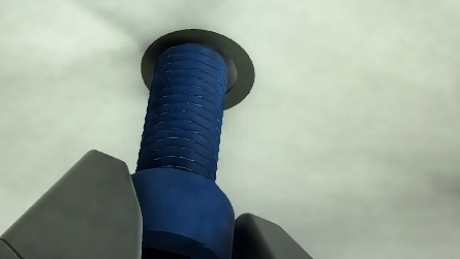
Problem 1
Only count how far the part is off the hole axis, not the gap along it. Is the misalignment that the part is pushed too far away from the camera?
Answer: No
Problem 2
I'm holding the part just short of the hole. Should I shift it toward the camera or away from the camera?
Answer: I should shift it away from the camera.
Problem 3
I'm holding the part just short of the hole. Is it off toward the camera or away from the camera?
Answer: It's off toward the camera.
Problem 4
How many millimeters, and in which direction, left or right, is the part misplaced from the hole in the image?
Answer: 1 mm, left
